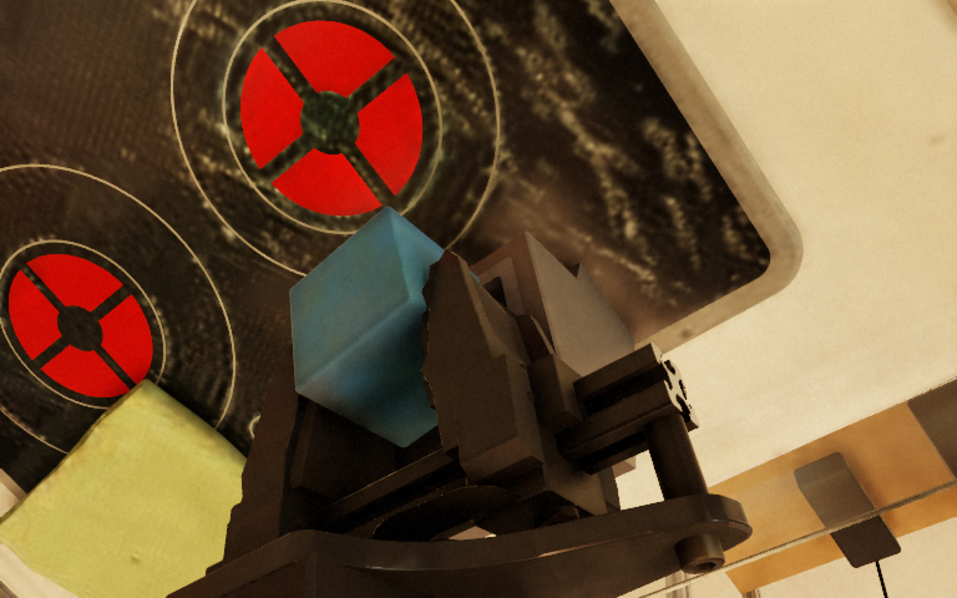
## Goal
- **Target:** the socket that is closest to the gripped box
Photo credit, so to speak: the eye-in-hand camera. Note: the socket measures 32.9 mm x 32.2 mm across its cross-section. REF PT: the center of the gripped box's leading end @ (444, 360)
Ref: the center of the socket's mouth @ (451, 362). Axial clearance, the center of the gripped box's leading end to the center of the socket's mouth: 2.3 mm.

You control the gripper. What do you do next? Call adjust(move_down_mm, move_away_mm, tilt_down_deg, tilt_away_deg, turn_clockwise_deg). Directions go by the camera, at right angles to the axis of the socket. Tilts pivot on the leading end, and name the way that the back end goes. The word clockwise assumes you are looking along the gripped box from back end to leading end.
adjust(-0.6, 0.1, 0, 0, 8)
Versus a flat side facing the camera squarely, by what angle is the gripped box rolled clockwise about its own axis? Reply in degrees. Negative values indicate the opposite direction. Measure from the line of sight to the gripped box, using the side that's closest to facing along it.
29
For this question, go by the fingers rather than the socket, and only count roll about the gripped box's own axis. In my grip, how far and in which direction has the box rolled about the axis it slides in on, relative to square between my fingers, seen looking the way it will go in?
9° counterclockwise
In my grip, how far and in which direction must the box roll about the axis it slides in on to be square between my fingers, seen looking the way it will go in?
9° clockwise
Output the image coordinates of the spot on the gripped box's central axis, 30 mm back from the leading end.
(344, 294)
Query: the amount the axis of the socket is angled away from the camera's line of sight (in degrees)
49°
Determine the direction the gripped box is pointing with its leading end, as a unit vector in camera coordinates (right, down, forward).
[0.61, 0.48, 0.63]
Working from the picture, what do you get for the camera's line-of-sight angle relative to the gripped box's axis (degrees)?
50°
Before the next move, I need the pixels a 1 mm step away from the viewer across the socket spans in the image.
3.0
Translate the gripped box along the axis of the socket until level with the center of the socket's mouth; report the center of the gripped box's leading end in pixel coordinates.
(450, 365)
